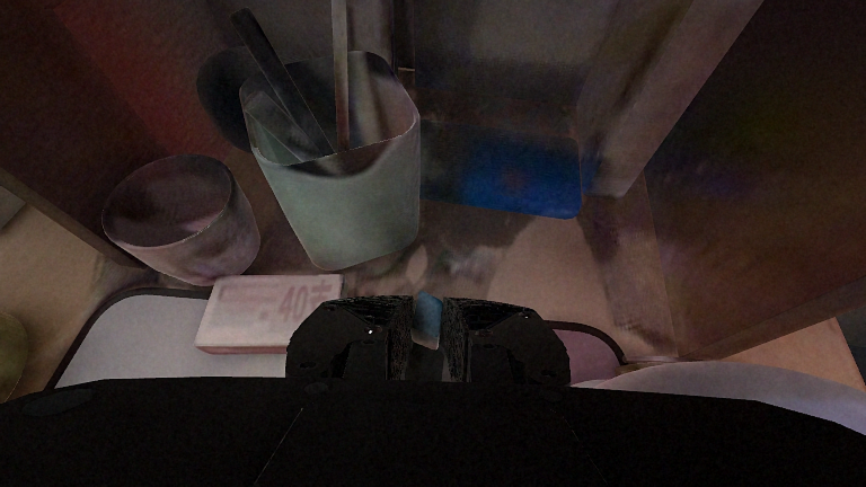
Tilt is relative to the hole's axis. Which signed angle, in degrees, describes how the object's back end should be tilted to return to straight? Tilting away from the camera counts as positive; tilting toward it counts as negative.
-4°

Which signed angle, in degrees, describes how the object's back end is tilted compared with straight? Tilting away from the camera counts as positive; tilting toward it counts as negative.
+4°

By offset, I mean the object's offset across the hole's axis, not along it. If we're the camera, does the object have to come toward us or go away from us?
toward us

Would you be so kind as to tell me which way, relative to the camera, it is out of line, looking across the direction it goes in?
Away from the camera
